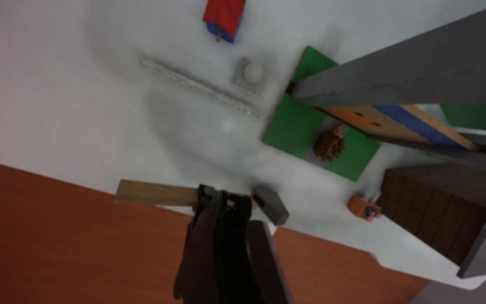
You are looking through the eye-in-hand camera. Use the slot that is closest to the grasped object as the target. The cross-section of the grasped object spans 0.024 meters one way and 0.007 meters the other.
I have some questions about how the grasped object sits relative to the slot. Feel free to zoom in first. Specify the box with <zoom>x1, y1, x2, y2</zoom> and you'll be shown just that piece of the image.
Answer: <zoom>200, 160, 300, 260</zoom>
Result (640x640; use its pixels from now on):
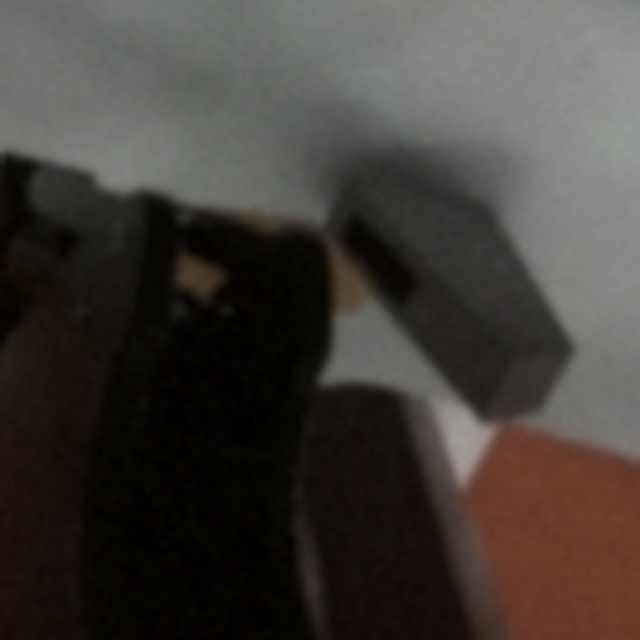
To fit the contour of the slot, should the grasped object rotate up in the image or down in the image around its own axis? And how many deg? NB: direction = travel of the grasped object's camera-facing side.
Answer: down, 1°
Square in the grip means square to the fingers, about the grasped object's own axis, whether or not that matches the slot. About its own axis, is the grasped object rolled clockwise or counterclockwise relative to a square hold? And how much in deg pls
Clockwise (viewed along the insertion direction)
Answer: 0°
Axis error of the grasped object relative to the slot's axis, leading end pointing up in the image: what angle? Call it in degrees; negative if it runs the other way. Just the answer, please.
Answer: -6
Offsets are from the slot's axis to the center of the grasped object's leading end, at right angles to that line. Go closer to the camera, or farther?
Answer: Farther.
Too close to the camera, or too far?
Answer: Too close.
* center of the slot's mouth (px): (377, 258)
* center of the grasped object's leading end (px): (334, 264)
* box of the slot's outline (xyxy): [338, 208, 419, 311]
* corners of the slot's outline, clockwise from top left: (353, 208), (419, 280), (402, 311), (338, 237)
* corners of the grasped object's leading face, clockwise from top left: (313, 217), (372, 288), (357, 316), (299, 242)
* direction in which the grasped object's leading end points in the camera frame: [0.75, 0.27, 0.60]
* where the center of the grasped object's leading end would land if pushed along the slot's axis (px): (400, 260)
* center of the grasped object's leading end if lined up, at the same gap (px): (311, 262)
